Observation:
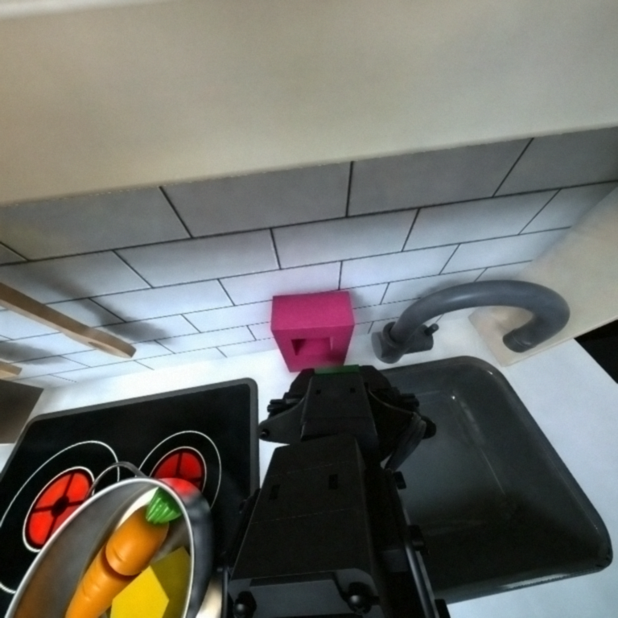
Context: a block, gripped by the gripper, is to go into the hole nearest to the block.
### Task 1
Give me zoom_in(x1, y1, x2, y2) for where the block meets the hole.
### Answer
zoom_in(270, 290, 400, 420)
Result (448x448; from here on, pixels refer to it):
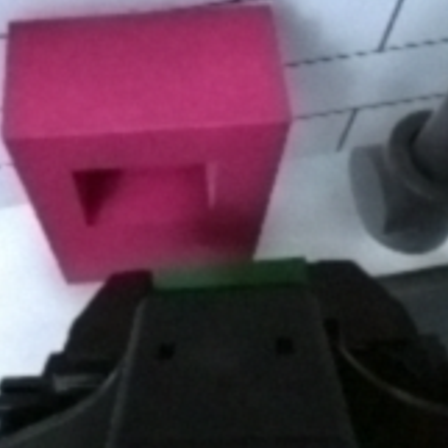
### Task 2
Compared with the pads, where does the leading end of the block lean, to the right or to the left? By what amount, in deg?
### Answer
Unclear from this view: probably between 46° left and 7° right. A closer look or another angle would help.
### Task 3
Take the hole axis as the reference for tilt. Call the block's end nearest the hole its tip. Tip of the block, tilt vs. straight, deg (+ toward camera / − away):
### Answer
13°
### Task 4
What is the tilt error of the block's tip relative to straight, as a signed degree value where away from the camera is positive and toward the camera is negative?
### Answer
-13°
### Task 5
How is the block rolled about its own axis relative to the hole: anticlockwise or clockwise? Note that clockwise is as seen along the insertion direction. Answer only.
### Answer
Anticlockwise
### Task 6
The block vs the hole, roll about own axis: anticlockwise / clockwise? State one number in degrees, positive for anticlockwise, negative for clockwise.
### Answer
6
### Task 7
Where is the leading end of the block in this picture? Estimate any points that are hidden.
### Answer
[229, 269]
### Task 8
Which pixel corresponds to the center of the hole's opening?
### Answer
[146, 196]
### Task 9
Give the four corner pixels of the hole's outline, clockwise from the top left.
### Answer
[71, 171], [217, 161], [211, 218], [87, 226]
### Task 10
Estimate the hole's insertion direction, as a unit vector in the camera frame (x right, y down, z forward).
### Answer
[-0.04, -0.83, 0.55]
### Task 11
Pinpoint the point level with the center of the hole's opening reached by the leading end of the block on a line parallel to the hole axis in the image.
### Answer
[220, 192]
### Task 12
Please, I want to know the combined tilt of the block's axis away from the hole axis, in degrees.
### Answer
13
